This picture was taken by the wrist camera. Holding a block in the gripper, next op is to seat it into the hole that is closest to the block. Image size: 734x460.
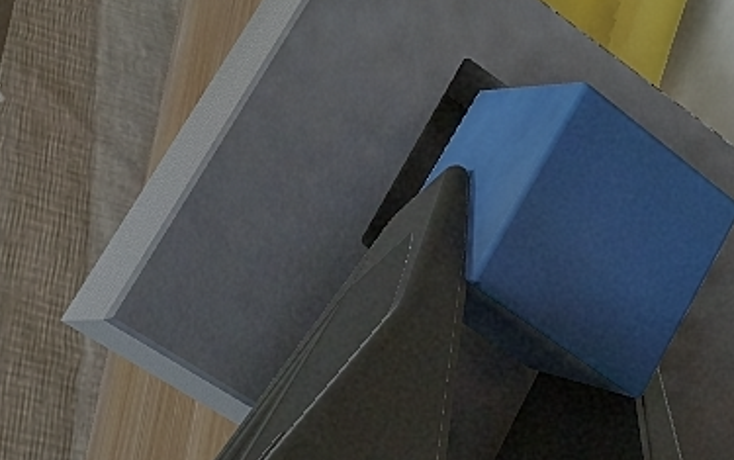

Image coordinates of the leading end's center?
(505, 230)

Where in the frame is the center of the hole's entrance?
(500, 207)

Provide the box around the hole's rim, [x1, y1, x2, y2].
[359, 55, 630, 358]

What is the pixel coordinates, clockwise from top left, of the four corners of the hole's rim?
(465, 55), (630, 174), (536, 358), (359, 242)

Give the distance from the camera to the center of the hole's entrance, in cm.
18.4 cm

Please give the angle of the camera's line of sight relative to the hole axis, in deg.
26

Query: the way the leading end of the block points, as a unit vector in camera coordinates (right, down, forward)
[-0.44, -0.02, 0.90]

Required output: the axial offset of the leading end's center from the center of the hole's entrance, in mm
2.2

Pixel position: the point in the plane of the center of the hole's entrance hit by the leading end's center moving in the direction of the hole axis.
(497, 231)

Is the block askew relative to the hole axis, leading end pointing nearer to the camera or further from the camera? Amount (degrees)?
1° nearer

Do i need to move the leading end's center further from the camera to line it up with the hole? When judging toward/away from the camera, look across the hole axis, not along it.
Yes

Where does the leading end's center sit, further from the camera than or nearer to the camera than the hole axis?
Nearer

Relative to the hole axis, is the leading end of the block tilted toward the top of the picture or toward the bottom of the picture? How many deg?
6° up

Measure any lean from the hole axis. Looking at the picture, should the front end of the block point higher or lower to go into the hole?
lower

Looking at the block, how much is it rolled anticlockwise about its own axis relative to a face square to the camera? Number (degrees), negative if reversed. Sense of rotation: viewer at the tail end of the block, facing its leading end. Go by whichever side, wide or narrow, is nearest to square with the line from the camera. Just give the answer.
-27

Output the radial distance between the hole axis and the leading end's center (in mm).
3.2
